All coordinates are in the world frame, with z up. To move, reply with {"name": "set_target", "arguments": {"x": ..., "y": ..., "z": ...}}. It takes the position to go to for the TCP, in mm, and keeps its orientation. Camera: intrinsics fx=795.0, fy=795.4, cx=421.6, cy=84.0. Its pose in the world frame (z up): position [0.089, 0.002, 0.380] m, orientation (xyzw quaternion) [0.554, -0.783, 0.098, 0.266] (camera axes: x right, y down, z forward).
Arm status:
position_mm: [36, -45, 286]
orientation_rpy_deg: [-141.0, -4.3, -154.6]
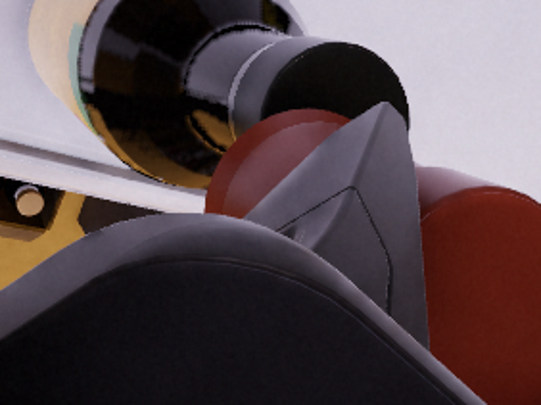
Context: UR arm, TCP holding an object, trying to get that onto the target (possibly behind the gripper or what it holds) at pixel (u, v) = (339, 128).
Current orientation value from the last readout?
[-141.0, -4.3, -154.6]
